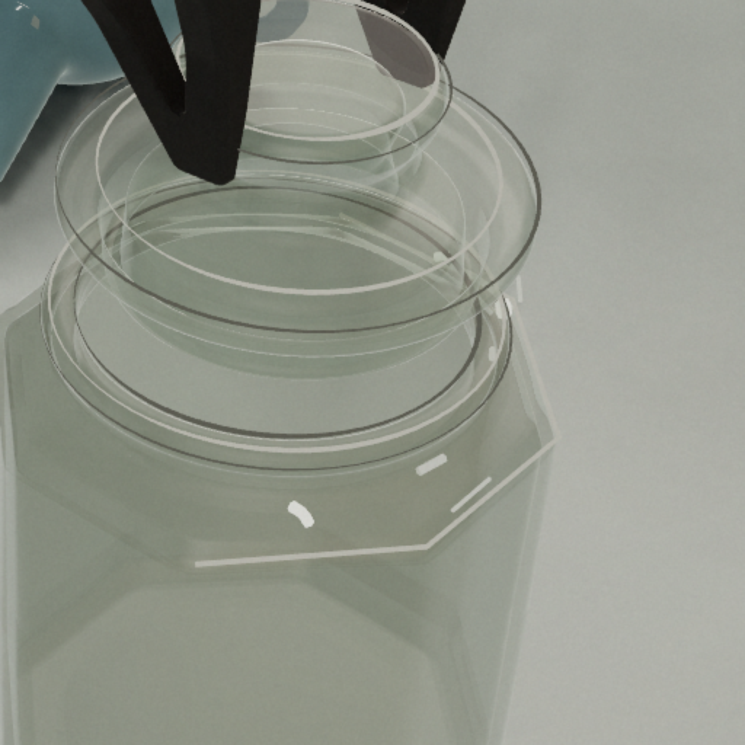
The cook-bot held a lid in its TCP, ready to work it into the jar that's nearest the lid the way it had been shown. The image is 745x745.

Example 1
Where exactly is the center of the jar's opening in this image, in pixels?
[275, 303]
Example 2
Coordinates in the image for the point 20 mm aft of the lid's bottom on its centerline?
[298, 183]
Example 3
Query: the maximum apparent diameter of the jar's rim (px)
404
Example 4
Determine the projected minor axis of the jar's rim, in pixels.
245
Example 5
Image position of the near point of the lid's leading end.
[281, 384]
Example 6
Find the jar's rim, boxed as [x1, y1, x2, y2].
[75, 186, 477, 434]
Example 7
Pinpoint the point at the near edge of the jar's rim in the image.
[264, 435]
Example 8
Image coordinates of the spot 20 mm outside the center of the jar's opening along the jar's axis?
[282, 223]
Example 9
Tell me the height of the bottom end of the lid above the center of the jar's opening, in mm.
4.6
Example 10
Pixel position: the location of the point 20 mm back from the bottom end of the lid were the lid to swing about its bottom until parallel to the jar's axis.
[298, 182]
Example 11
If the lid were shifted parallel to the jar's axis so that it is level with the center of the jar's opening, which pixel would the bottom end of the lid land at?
[290, 281]
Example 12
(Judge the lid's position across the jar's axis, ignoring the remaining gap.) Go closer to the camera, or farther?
Closer.
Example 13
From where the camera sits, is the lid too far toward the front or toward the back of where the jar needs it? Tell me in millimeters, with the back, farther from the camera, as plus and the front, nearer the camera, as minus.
+8.1 mm
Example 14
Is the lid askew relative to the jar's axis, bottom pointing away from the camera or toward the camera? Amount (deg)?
1 deg away
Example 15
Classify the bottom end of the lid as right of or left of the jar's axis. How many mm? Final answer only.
2.5 mm right
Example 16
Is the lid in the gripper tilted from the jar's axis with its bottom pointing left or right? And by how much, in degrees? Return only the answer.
0 deg
